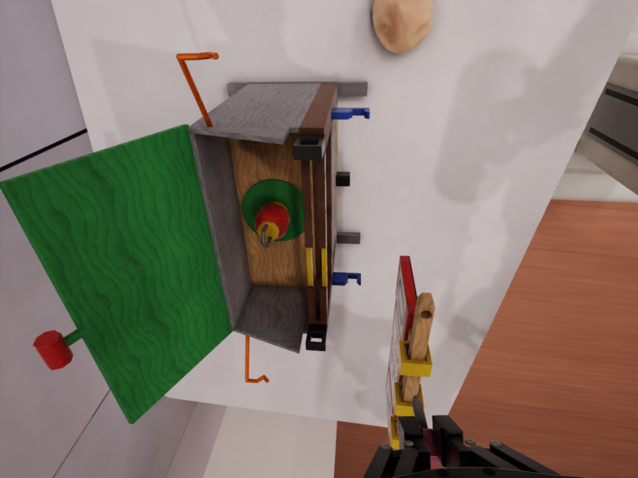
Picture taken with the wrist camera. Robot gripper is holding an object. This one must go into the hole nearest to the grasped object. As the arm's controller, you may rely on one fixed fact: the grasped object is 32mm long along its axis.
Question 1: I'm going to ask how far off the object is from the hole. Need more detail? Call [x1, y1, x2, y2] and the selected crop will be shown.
[340, 248, 570, 478]
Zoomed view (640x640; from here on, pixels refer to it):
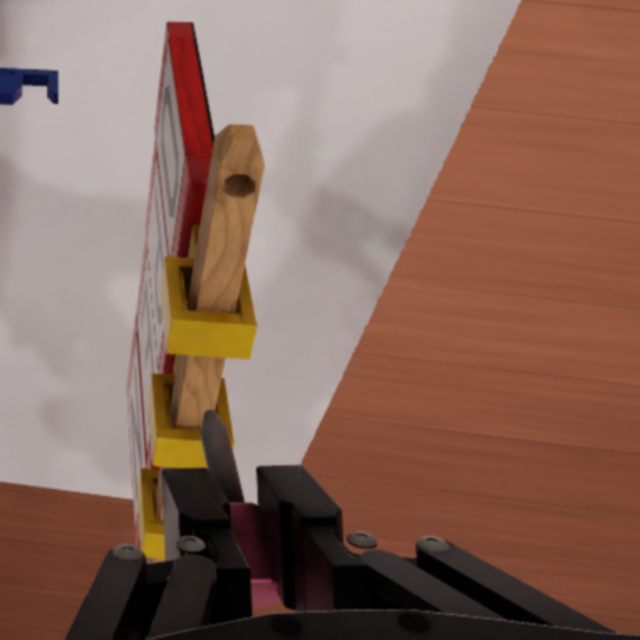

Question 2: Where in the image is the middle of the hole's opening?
(238, 186)

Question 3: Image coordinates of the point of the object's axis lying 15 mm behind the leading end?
(227, 492)

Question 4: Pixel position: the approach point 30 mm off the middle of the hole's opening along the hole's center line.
(262, 303)

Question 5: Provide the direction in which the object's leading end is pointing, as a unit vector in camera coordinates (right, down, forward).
[-0.02, -0.66, 0.75]

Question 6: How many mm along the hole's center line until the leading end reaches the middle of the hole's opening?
35.3 mm

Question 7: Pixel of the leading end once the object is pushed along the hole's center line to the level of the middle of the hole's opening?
(189, 268)

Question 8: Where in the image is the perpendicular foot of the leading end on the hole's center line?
(267, 327)

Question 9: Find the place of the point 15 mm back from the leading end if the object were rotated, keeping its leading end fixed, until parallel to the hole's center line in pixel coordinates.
(219, 486)

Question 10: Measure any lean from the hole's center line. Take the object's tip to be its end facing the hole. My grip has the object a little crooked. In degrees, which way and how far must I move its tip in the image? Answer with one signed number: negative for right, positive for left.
-4°

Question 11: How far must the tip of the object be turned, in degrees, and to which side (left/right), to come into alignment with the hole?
4 degrees, right

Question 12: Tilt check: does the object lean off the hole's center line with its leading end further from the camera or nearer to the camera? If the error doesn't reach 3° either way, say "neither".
nearer

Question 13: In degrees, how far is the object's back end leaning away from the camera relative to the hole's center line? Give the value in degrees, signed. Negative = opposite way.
9

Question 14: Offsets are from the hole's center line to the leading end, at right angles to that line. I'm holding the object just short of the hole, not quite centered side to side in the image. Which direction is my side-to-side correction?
Rightward.

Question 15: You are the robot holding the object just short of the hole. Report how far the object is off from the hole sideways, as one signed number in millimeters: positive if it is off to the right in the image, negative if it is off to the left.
-13.0 mm

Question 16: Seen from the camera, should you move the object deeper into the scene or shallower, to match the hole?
Shallower

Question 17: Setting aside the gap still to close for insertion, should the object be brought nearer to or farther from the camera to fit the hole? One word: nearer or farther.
nearer
